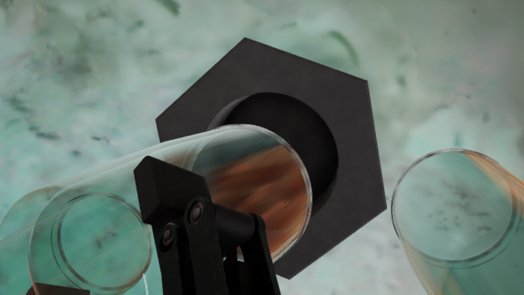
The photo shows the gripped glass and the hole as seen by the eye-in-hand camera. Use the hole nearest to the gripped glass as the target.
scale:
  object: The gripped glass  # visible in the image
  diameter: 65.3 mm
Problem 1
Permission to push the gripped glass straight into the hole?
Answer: No. Swing the gripped glass's back end 13° right, pivoting on its leading end. Move the gripped glass 8.4 mm right and 12.8 mm up in the image. Then guide it straight in.
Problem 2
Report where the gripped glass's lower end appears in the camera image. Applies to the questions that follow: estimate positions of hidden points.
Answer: (246, 193)
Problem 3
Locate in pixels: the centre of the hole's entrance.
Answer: (267, 162)
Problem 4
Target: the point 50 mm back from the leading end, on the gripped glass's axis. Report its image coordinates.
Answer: (189, 222)
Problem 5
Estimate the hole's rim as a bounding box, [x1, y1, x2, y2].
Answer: [200, 92, 338, 230]
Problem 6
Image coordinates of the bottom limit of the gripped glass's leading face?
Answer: (246, 259)
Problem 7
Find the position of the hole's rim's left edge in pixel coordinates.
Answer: (200, 160)
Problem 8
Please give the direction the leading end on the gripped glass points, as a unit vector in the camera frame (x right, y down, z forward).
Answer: [0.39, -0.13, 0.91]
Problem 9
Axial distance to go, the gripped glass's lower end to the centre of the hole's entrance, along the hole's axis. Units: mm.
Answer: Hard to tell when looking along the axis: probably 0 to 15 mm. A look from the side would settle it.
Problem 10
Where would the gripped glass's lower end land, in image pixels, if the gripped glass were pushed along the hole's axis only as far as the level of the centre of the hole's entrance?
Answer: (250, 188)
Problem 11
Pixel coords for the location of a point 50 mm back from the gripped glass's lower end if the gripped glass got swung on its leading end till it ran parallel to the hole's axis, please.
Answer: (217, 227)
